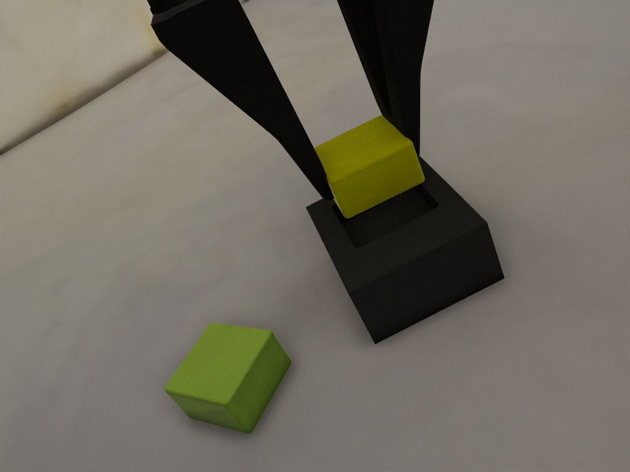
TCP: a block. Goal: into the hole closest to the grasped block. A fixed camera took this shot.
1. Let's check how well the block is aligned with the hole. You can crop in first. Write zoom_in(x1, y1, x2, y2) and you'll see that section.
zoom_in(280, 100, 460, 280)
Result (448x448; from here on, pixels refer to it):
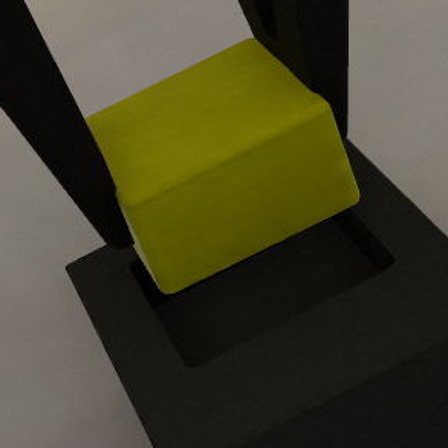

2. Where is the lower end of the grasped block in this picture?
(230, 207)

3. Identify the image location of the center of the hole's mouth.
(254, 263)

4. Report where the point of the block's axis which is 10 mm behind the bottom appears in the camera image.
(205, 145)

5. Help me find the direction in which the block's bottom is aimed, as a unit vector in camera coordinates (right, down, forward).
[0.37, 0.76, 0.53]

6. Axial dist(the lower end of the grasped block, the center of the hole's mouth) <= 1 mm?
No

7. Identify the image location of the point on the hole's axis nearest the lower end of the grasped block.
(233, 215)

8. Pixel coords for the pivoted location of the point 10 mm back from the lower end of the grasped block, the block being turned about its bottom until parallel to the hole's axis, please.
(204, 146)

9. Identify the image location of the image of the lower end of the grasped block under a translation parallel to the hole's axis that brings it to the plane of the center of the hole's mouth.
(251, 254)

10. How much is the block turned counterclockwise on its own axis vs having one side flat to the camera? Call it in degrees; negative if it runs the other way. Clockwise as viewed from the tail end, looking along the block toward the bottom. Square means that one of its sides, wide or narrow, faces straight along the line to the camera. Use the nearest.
8

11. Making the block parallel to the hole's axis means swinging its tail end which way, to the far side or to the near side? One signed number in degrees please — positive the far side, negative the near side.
-1

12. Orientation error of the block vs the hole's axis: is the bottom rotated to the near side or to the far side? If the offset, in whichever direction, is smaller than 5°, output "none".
none

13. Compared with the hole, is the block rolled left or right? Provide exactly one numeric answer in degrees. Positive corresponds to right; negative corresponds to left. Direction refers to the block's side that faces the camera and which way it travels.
0

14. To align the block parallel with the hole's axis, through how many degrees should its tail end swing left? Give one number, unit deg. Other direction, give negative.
1

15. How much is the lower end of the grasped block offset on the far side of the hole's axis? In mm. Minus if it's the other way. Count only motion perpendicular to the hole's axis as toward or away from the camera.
2.2

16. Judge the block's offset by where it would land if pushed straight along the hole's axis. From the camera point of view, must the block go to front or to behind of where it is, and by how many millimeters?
To front, 2.2 mm
